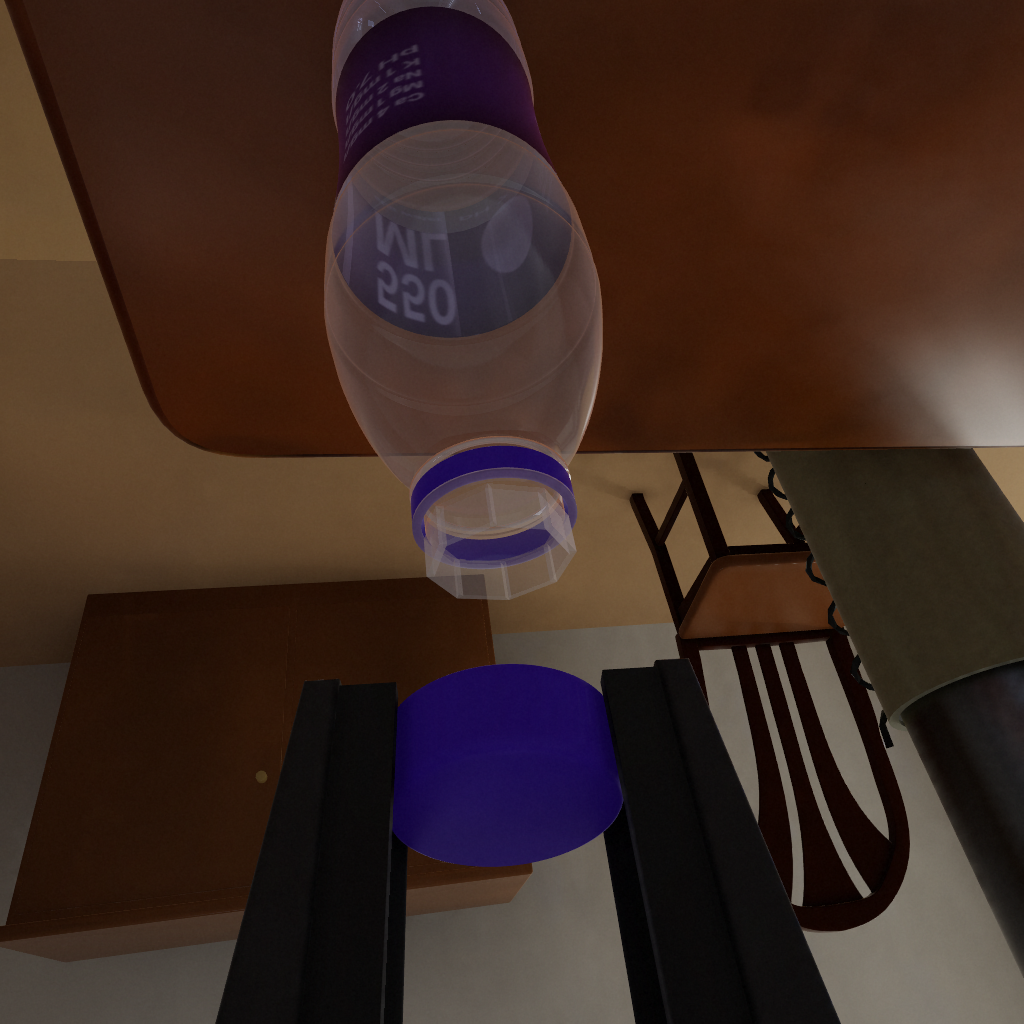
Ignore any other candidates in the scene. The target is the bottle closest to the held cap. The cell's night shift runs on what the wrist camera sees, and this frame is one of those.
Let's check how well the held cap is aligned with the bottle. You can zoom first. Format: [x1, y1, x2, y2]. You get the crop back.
[290, 370, 860, 940]
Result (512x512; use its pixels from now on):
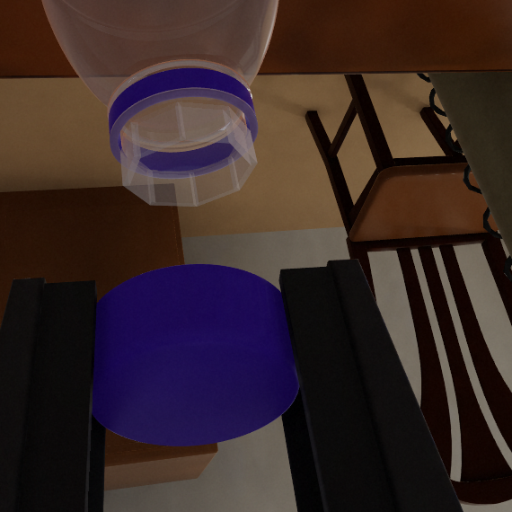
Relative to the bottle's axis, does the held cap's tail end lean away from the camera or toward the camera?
toward
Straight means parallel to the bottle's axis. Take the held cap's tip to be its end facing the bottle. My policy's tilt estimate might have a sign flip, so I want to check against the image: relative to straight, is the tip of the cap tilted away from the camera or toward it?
The tip is tilted away from the camera.
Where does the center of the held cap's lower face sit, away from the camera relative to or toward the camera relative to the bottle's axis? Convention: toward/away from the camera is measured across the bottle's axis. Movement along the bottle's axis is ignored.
toward
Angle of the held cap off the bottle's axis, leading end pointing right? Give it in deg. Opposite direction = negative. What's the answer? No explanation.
+2
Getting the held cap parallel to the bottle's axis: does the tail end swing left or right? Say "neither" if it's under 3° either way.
neither
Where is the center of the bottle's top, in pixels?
(190, 174)
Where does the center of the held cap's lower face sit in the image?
(189, 328)
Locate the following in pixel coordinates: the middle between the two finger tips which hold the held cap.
(189, 317)
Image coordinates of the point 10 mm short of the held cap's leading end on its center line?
(194, 387)
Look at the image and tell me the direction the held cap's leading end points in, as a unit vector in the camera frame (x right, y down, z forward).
[-0.08, -0.63, 0.77]
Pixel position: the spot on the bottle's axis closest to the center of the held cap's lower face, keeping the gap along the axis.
(214, 340)
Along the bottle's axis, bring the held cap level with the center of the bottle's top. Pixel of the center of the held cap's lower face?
(167, 154)
